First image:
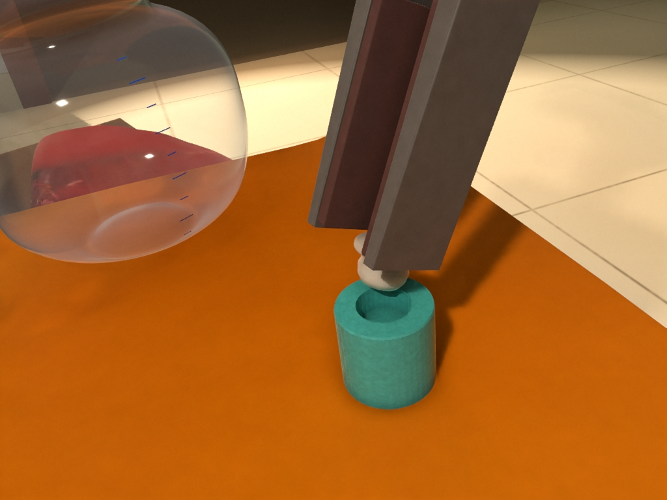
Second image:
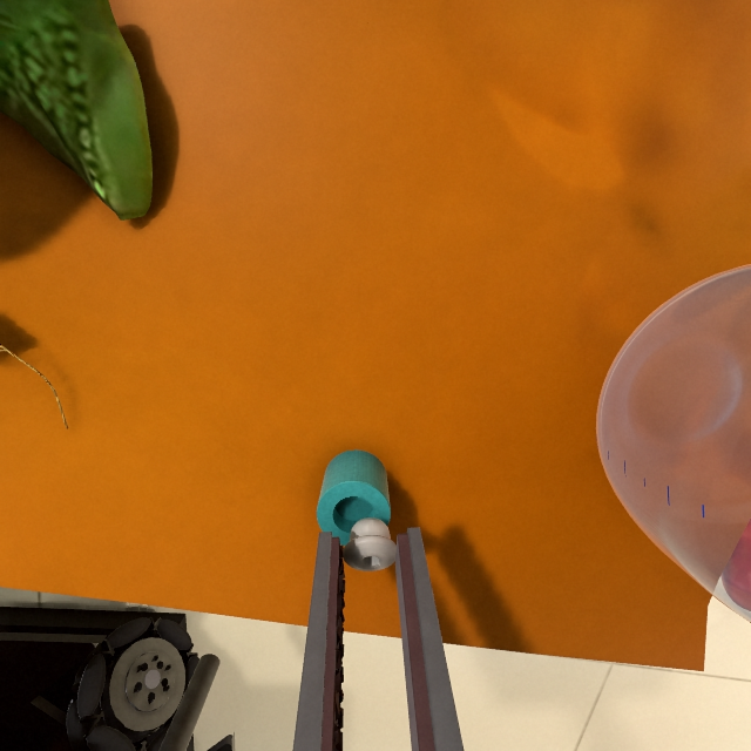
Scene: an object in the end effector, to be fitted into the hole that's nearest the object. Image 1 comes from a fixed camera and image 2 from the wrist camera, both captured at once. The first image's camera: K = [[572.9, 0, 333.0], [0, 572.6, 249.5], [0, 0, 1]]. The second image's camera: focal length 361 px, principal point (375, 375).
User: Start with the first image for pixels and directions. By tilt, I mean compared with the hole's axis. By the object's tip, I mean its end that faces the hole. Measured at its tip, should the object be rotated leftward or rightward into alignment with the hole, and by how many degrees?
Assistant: Rightward, 17°
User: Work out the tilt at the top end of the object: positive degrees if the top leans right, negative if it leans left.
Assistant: +17°
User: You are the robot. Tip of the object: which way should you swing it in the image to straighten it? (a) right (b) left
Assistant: a
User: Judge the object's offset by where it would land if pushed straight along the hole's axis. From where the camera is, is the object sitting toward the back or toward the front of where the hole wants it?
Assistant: back
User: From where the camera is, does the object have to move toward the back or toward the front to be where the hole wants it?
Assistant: front
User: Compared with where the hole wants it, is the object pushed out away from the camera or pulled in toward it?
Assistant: Pushed out
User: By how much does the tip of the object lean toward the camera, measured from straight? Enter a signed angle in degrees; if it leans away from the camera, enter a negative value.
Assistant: 12°
